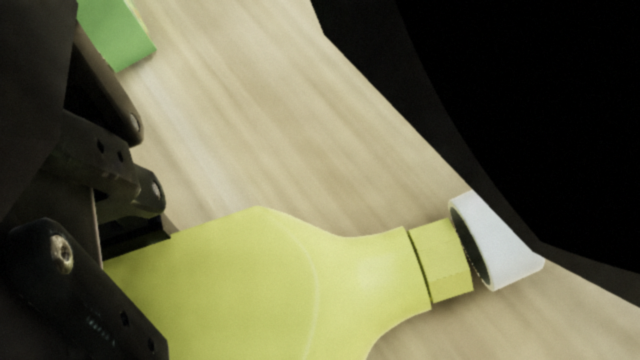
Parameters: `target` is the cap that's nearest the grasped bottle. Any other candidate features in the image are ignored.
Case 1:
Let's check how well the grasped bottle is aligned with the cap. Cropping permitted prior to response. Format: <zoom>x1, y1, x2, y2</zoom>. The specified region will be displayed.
<zoom>210, 20, 550, 360</zoom>
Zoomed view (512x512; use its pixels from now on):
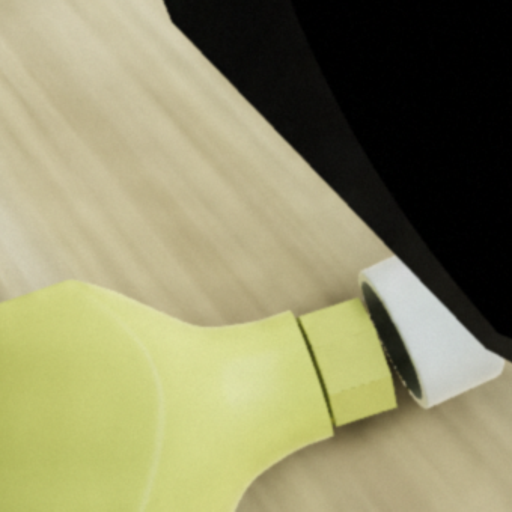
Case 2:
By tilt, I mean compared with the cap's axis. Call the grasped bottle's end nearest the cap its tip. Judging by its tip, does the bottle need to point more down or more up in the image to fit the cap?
up
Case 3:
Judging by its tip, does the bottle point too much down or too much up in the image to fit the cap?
down
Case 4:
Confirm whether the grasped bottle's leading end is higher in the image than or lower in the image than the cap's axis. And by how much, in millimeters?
0.6 mm lower
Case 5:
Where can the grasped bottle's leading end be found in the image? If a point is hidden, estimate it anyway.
(374, 351)
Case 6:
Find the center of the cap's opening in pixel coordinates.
(391, 339)
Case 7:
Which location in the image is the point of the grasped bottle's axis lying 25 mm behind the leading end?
(243, 395)
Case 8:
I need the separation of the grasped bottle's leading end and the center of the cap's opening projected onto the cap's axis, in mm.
3.4
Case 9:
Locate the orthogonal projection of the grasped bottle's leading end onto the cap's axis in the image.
(374, 347)
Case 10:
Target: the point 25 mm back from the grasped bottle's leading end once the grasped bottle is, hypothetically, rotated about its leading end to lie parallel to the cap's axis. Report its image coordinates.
(249, 409)
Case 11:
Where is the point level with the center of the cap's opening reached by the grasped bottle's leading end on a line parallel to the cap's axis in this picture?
(391, 343)
